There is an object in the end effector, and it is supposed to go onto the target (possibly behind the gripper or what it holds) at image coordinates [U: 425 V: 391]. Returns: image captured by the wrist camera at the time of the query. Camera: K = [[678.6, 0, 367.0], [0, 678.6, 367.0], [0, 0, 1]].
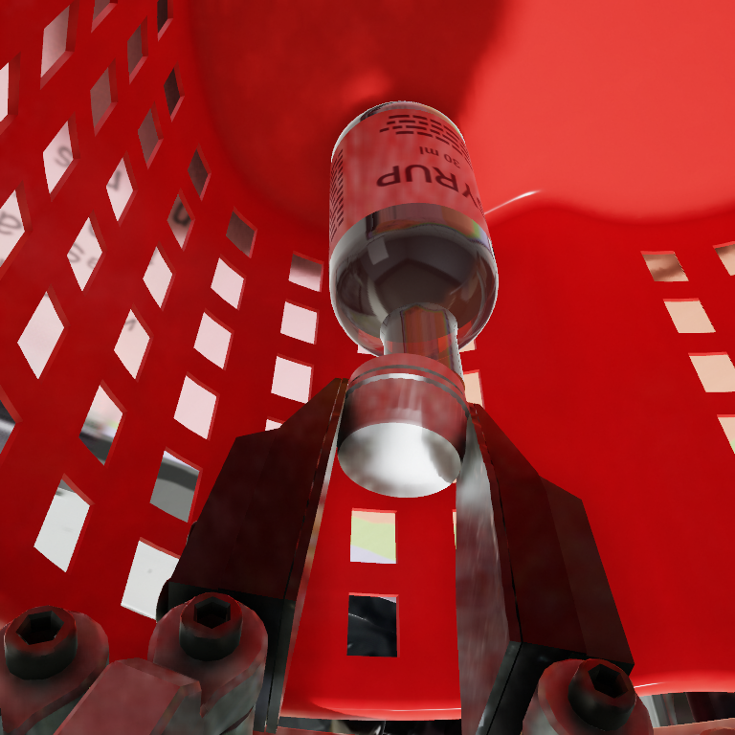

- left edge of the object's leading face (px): [347, 394]
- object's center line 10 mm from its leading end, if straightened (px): [409, 439]
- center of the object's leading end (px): [405, 394]

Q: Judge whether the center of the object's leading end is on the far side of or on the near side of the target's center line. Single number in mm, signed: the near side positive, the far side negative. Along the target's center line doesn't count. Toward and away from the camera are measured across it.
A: 2.6

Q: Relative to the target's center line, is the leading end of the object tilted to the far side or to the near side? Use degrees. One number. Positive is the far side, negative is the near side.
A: 2

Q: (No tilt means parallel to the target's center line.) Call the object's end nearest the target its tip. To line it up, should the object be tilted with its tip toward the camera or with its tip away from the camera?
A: Tilt it 2° with its tip toward the camera.

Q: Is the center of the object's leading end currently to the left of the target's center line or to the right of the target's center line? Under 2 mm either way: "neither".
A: left
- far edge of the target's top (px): [427, 416]
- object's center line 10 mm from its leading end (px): [401, 438]

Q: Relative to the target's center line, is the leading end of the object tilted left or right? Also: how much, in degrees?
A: right, 8°

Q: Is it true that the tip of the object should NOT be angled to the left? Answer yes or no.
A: no
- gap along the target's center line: 2.4 mm
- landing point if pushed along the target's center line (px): [404, 384]
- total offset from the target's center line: 4.5 mm
